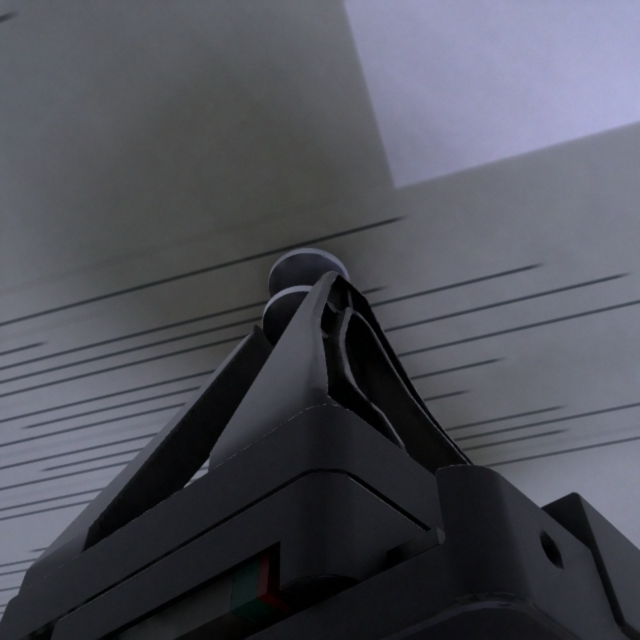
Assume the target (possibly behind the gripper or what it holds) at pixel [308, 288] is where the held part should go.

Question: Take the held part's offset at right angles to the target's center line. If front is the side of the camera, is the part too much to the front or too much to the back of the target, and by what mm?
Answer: Too much to the back, 3.2 mm.

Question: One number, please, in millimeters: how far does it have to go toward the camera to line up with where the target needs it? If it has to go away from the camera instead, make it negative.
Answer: +3.2 mm
